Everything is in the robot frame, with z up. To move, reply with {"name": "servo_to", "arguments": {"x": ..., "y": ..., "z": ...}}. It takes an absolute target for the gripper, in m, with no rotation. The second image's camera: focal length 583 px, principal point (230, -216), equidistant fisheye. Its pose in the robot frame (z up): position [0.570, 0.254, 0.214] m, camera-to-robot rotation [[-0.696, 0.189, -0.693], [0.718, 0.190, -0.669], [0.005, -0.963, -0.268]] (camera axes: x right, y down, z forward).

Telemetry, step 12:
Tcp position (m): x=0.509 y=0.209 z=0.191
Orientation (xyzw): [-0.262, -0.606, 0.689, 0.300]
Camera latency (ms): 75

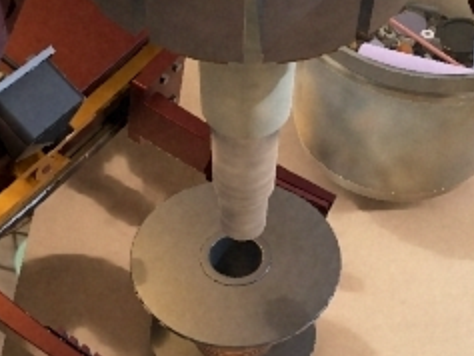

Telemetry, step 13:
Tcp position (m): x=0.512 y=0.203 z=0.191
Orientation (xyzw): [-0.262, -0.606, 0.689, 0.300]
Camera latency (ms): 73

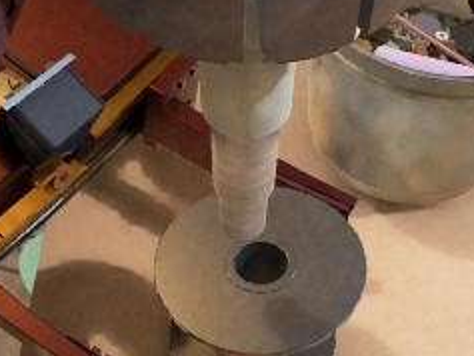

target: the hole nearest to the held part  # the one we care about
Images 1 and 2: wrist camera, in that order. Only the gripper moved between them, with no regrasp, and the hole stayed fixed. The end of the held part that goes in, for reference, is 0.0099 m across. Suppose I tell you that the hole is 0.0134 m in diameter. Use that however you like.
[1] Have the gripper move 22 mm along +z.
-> {"name": "servo_to", "arguments": {"x": 0.512, "y": 0.203, "z": 0.213}}

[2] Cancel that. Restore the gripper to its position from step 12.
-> {"name": "servo_to", "arguments": {"x": 0.509, "y": 0.209, "z": 0.191}}
